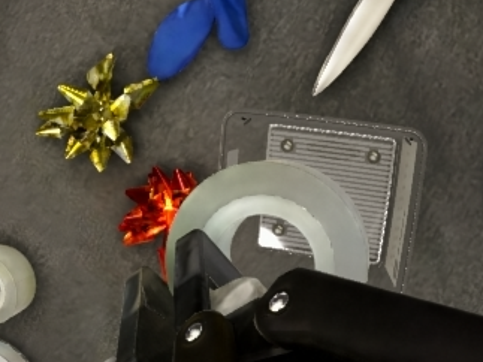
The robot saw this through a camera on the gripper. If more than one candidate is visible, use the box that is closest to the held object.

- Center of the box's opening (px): (313, 220)
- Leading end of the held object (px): (275, 254)
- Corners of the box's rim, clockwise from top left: (226, 111), (424, 135), (393, 328), (210, 297)
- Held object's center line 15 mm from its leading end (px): (266, 263)
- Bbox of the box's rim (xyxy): [210, 111, 424, 328]

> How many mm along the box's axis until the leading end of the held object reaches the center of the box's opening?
Unclear when looking along the axis: about 119 to 151 mm. A look from the side would settle it.
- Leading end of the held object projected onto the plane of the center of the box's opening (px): (316, 184)
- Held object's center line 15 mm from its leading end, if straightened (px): (266, 269)
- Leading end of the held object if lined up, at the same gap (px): (270, 313)

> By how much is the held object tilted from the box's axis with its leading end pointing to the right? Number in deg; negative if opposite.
1

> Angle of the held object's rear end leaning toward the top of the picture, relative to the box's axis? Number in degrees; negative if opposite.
6

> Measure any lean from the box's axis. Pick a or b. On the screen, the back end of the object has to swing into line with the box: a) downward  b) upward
a

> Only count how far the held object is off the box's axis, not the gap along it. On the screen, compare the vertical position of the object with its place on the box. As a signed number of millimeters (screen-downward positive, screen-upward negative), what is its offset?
-17.9 mm

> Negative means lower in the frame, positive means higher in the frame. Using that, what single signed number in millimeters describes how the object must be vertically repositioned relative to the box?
-17.9 mm
